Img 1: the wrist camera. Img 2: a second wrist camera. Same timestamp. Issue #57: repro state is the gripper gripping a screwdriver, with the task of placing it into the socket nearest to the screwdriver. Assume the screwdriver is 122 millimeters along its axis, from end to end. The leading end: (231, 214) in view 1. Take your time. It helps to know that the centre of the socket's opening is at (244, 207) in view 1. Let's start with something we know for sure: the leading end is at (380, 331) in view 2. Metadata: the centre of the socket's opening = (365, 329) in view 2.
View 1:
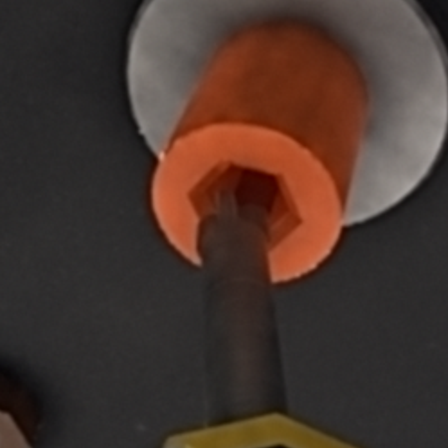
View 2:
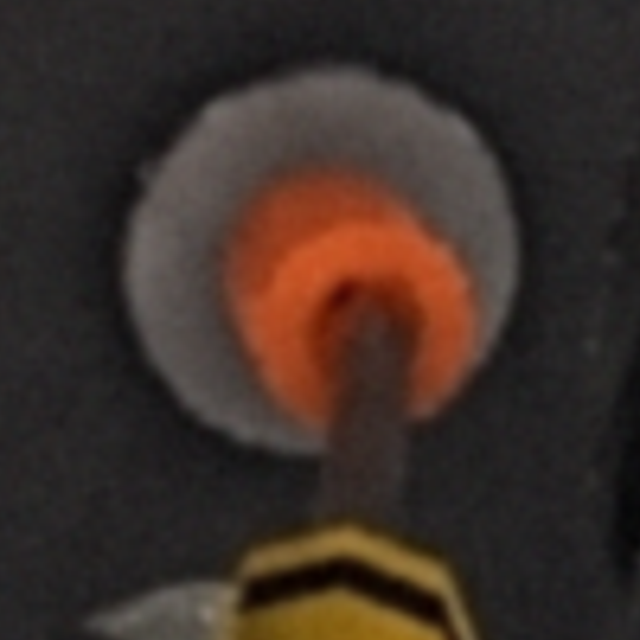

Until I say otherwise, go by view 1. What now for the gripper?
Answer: Tilt the screwdriver's tail end 11° to the left and 14° away from the viewer, pivoting on its leading end. Shift the screwdriver 1.4 mm to the right. Then push it straight in.
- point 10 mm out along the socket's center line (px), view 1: (229, 250)
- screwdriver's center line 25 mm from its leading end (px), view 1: (238, 305)
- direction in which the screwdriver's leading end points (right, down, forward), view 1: [-0.05, -0.34, 0.94]
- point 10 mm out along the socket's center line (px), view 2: (380, 351)
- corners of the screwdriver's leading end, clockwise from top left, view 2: (366, 294), (421, 319), (393, 367), (339, 342)
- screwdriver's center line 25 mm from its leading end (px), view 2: (367, 431)
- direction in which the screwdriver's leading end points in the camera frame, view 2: [0.14, -0.23, 0.96]
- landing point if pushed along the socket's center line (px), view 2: (377, 327)
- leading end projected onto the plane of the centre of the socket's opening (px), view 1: (234, 206)
